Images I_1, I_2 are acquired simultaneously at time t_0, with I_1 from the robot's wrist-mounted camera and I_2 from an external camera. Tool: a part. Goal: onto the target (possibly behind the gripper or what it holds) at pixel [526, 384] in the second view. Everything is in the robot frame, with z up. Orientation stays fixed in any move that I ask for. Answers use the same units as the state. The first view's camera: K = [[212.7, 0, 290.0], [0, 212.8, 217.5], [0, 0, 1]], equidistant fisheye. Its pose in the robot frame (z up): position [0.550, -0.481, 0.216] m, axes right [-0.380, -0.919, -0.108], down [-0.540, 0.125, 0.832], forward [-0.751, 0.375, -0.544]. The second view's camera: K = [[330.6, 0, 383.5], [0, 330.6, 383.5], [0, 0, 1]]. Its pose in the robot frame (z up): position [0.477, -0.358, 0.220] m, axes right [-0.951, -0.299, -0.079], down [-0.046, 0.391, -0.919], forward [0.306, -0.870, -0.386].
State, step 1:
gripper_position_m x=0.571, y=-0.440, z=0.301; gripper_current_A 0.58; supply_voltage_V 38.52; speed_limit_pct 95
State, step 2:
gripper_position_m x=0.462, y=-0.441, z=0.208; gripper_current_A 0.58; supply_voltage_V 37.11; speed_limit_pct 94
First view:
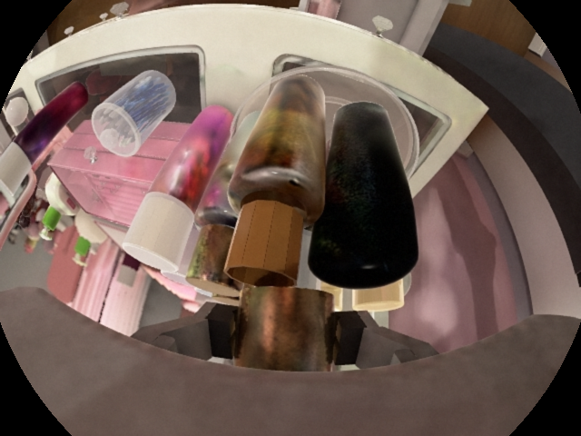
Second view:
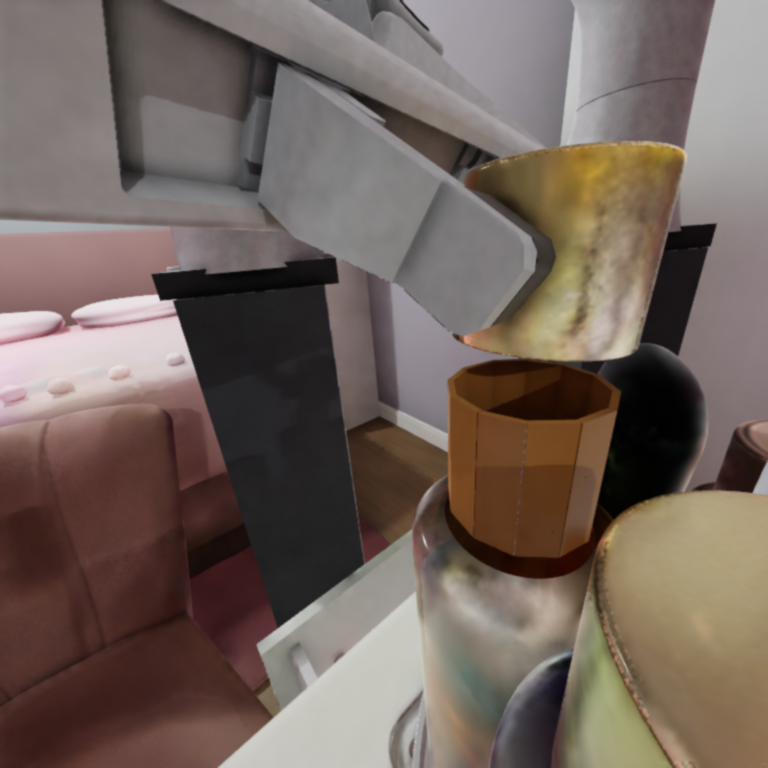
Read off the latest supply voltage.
37.11 V

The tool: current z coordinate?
0.208 m
